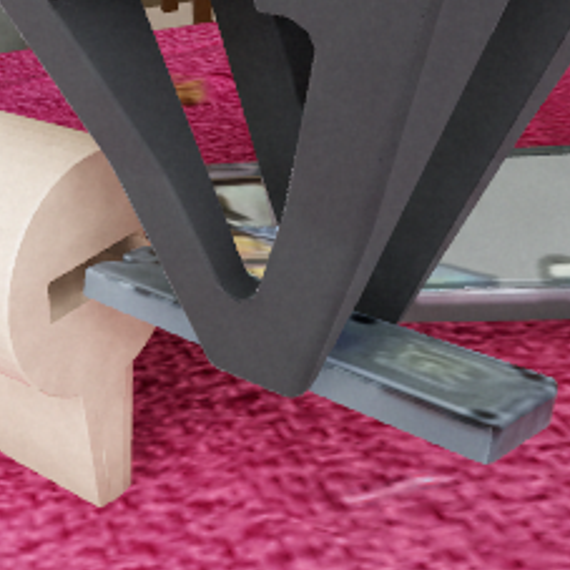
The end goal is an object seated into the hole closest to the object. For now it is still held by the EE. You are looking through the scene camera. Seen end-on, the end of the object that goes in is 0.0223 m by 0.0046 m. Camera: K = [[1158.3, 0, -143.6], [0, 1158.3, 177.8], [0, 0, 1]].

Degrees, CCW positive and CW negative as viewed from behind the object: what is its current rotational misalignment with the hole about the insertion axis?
-12.6°
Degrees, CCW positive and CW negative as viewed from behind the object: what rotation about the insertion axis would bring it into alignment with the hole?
12.6°
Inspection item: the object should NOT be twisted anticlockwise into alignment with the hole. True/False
False
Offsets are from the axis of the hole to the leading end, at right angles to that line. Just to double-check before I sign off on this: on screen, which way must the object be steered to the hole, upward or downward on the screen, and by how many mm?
Downward, 2 mm
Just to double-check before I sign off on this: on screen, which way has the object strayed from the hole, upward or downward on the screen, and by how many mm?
Upward, 2 mm
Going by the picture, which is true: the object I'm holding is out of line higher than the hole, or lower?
higher
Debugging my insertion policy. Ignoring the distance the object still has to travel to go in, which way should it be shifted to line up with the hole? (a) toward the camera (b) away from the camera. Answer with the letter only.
b
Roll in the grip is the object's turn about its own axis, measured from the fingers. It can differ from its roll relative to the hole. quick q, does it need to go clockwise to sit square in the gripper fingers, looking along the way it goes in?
no
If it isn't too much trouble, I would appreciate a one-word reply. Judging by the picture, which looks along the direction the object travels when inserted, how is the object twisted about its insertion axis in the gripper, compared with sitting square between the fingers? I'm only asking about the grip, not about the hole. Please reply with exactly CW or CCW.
CW
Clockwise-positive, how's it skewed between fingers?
+11.4°
